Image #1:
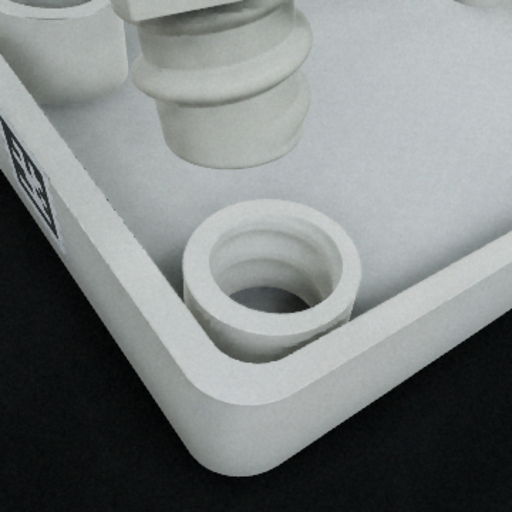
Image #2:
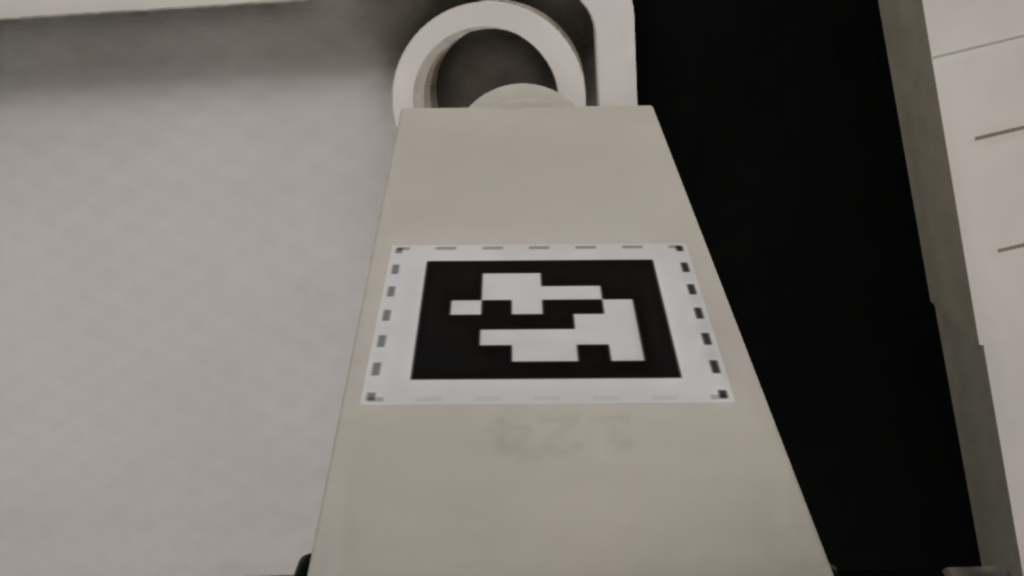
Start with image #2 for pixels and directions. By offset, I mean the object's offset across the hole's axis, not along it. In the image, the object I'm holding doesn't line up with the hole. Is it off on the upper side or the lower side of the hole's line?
lower

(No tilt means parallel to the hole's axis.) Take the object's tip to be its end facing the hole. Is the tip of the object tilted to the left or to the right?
The tip is tilted to the left.

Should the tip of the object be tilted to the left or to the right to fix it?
The tip should be tilted to the right.

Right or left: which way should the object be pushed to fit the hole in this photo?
It should be pushed to the left.

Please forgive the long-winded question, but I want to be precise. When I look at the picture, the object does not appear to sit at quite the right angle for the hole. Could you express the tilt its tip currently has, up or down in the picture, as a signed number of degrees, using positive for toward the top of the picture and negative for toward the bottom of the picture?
+13°

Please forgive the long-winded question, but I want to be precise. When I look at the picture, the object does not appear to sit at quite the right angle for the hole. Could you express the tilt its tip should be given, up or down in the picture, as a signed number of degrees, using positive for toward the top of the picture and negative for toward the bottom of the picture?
-13°

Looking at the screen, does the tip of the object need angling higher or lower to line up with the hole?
Lower
